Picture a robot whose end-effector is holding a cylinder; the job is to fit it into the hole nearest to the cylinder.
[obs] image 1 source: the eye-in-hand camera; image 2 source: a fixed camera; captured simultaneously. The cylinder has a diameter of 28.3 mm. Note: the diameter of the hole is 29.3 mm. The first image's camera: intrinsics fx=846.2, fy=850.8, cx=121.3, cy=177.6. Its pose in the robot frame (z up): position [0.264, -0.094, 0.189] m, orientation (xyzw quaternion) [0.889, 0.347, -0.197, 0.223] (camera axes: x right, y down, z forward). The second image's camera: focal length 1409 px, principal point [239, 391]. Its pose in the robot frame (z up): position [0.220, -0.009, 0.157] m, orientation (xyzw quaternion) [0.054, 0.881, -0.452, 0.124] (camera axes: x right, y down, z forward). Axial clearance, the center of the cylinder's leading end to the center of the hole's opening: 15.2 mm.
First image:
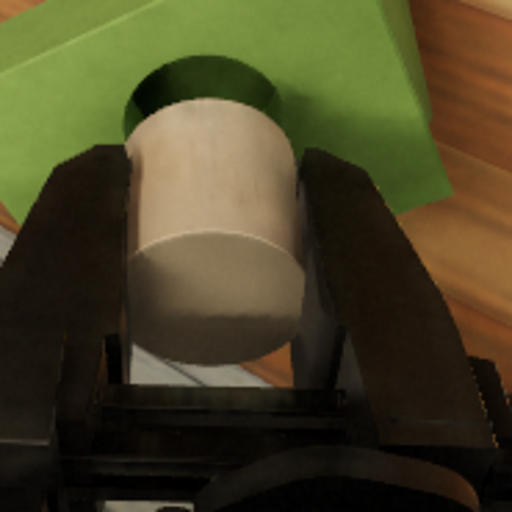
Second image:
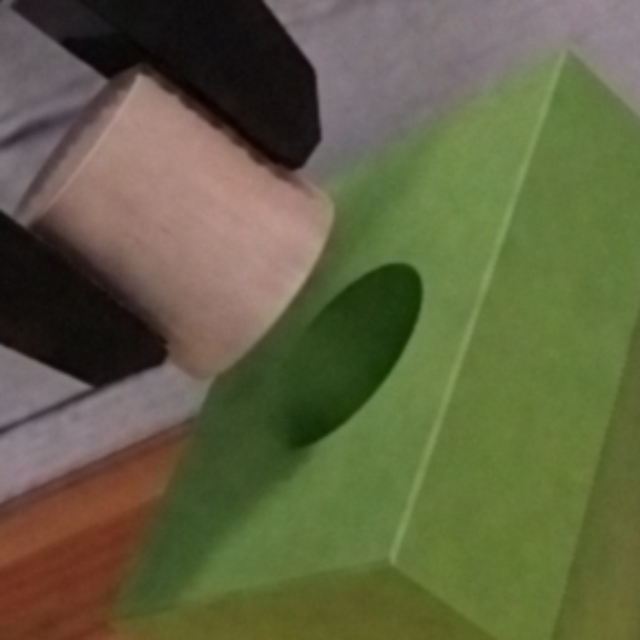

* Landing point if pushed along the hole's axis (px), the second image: [348, 356]
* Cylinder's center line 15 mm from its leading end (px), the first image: [208, 232]
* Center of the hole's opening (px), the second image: [341, 354]
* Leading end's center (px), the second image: [261, 289]
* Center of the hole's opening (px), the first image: [204, 127]
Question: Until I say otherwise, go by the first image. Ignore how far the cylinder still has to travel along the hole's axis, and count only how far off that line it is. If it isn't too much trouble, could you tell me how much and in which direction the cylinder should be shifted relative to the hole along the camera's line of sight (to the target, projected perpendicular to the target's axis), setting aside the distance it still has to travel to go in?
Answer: 2 mm away from the camera
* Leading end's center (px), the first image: [206, 167]
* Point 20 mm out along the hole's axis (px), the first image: [206, 196]
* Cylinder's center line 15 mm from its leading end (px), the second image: [167, 217]
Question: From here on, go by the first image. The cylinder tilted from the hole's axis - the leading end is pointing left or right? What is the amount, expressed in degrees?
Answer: 0.6° right
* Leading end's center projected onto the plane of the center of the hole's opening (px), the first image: [204, 117]
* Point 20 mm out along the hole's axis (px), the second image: [226, 265]
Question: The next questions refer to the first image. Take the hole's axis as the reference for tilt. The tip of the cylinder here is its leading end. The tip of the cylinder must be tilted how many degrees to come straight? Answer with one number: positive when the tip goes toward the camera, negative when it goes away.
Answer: -4.1°
